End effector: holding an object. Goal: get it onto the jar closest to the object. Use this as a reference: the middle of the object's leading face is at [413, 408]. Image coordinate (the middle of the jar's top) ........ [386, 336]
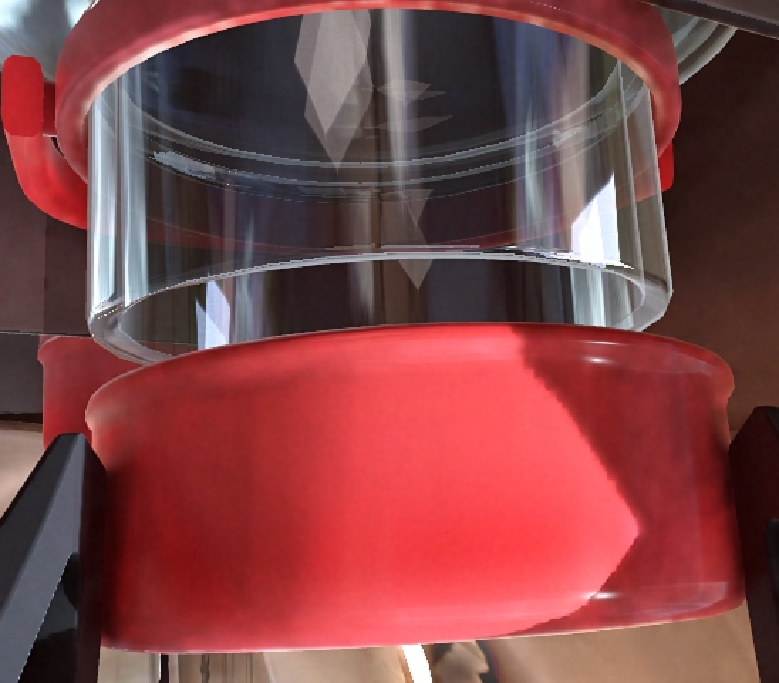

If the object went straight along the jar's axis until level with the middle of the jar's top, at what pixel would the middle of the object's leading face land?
[409, 340]
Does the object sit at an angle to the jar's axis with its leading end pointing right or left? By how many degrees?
Right, 0.4 deg
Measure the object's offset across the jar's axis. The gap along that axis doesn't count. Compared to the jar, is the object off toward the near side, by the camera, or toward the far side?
Toward the far side, 5.0 mm.
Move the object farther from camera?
No
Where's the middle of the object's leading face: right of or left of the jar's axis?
Right
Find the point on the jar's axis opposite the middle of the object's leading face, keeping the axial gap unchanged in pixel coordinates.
[390, 406]
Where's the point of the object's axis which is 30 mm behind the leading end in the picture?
[422, 581]
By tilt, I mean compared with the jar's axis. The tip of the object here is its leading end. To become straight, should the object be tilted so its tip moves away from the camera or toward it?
It should be tilted so its tip moves toward the camera.
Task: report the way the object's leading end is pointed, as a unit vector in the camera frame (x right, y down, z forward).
[-0.06, -0.96, 0.26]
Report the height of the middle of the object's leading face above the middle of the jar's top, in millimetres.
12.5 mm
